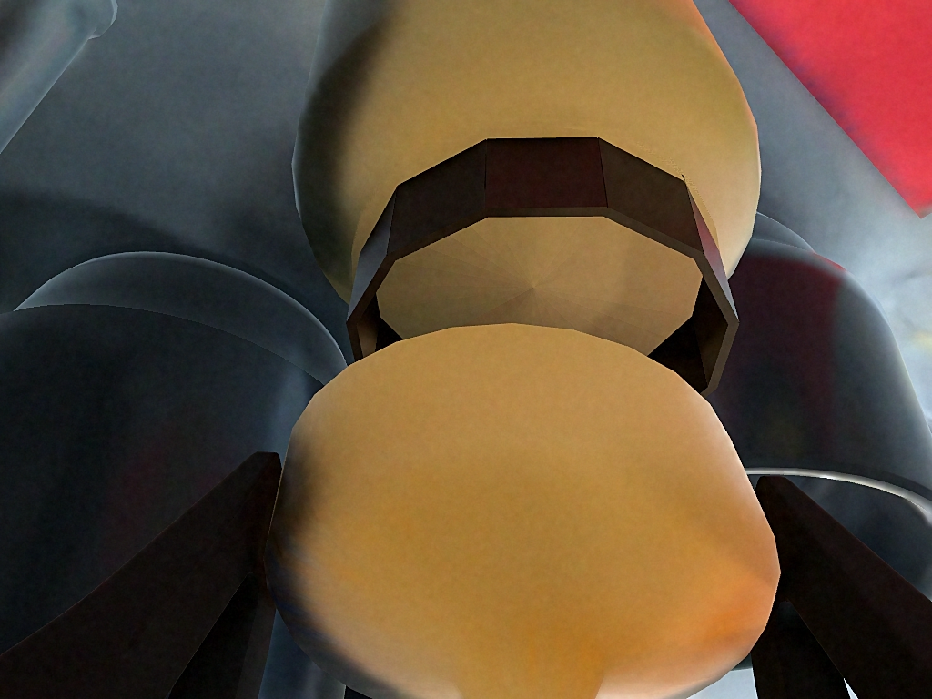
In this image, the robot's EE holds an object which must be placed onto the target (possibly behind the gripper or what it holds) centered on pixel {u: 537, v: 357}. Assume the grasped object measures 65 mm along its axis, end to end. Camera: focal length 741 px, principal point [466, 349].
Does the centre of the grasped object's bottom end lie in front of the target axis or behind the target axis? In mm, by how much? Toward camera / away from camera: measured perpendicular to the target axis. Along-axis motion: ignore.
Behind, 8.7 mm
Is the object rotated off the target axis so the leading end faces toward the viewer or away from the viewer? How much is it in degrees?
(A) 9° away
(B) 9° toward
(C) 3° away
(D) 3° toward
A
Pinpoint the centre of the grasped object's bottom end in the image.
[508, 501]
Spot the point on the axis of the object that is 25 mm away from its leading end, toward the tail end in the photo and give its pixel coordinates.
[511, 678]
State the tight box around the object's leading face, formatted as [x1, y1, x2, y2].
[285, 325, 737, 621]
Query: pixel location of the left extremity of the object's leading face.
[287, 504]
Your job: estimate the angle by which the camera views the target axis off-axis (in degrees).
49°
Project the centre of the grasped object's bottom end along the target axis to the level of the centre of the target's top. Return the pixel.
[508, 395]
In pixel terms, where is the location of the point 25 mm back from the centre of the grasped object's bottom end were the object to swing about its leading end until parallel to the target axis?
[508, 692]
